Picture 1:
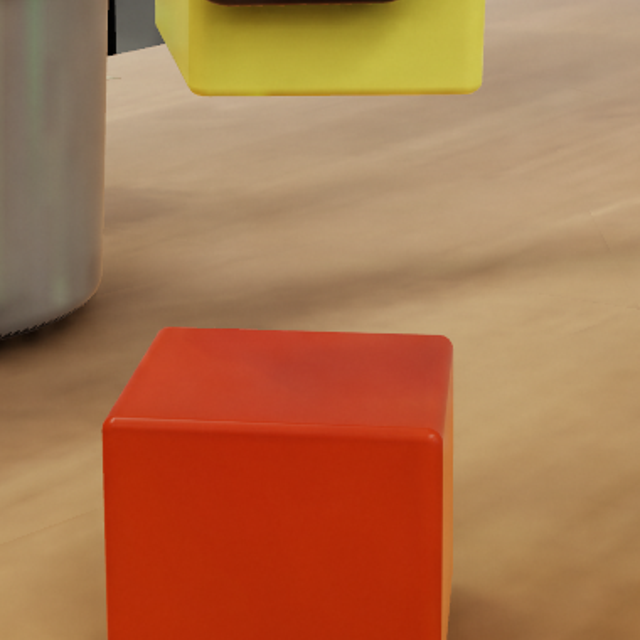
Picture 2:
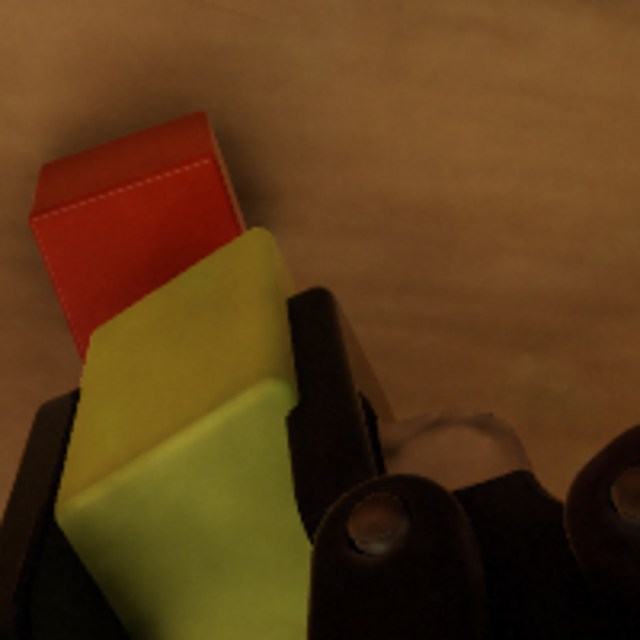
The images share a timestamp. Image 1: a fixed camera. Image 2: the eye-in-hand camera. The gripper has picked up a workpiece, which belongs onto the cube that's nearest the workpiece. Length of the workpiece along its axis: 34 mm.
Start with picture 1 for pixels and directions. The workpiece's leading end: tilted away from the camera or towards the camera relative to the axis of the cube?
away
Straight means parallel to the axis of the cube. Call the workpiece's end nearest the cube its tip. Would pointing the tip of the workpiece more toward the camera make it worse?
No
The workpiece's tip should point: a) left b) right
b
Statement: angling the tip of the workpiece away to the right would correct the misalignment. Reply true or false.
true
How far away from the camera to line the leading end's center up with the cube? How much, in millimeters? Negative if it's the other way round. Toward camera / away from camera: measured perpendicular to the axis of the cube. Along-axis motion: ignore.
-8
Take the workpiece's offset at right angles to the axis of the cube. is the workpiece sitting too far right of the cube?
yes
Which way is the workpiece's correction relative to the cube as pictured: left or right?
Left
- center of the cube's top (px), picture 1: (286, 371)
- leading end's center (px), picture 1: (308, 61)
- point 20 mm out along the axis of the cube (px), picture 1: (282, 180)
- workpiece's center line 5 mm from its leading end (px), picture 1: (309, 14)
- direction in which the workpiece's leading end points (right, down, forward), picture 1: [0.01, 0.95, 0.30]
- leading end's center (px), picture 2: (220, 361)
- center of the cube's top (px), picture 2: (152, 273)
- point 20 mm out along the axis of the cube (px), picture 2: (156, 330)
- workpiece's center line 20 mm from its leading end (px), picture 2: (221, 462)
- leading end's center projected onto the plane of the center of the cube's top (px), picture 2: (202, 267)
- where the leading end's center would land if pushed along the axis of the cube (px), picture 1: (313, 349)
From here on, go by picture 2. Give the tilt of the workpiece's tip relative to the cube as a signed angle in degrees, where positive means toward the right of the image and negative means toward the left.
+6°
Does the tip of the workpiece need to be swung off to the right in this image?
No.
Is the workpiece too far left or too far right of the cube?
right
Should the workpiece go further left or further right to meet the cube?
left
